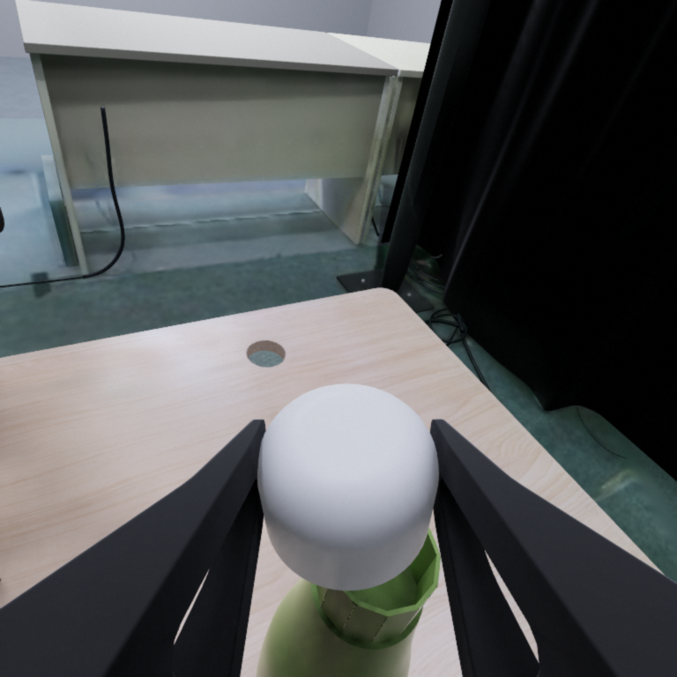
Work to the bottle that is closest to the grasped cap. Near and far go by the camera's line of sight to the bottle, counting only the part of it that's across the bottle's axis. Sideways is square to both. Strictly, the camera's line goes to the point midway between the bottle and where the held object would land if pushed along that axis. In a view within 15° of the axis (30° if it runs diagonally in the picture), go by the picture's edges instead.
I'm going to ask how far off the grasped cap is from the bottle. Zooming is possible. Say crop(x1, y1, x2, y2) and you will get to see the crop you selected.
crop(100, 257, 520, 677)
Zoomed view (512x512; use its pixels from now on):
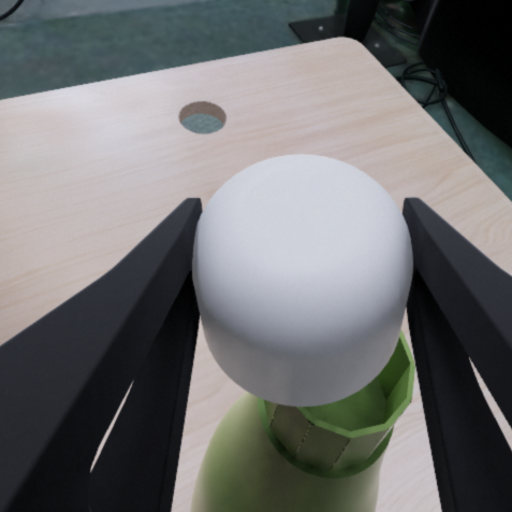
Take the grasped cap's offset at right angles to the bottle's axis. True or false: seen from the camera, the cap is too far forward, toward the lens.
True
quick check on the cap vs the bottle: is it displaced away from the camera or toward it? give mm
toward the camera, 9.8 mm
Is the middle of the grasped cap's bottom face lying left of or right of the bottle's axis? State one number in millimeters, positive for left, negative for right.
14.4
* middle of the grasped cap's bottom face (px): (301, 302)
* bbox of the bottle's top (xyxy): [274, 291, 414, 437]
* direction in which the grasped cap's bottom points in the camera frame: [0.00, 0.77, 0.64]
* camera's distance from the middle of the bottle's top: 16.2 cm
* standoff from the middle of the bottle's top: 30.9 mm
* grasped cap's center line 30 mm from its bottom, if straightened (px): (329, 218)
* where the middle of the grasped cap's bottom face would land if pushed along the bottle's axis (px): (280, 365)
